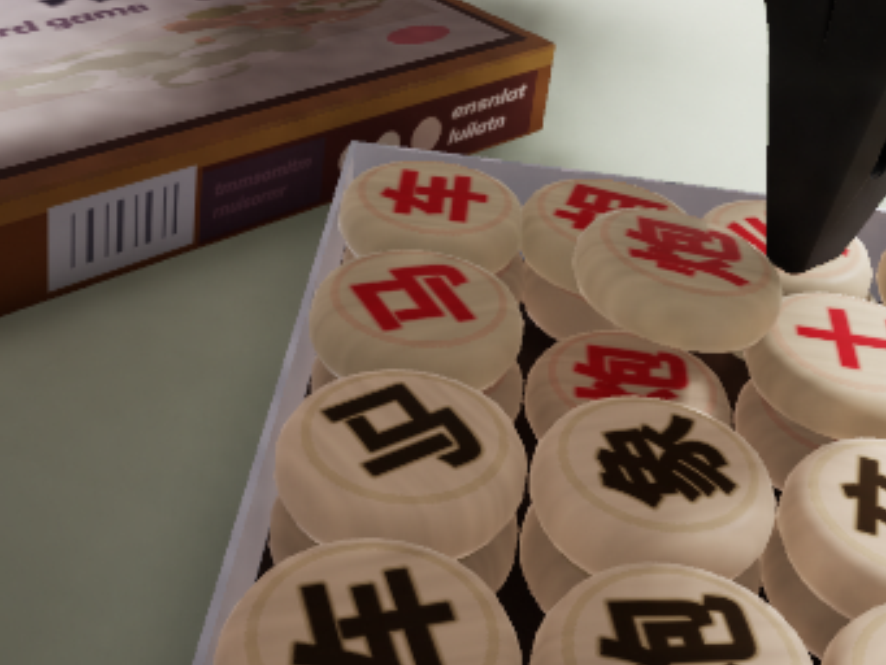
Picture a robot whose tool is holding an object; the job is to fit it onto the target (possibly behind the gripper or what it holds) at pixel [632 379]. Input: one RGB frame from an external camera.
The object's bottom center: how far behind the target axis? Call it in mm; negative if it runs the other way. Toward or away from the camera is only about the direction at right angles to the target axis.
3.0
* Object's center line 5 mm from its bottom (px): (679, 270)
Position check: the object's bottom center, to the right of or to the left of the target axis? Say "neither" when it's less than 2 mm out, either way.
Right
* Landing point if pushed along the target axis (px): (655, 371)
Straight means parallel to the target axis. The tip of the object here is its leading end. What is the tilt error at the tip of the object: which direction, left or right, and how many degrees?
Left, 4.3°
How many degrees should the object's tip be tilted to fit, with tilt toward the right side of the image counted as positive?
4.3°
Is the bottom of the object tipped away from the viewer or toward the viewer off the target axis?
Toward
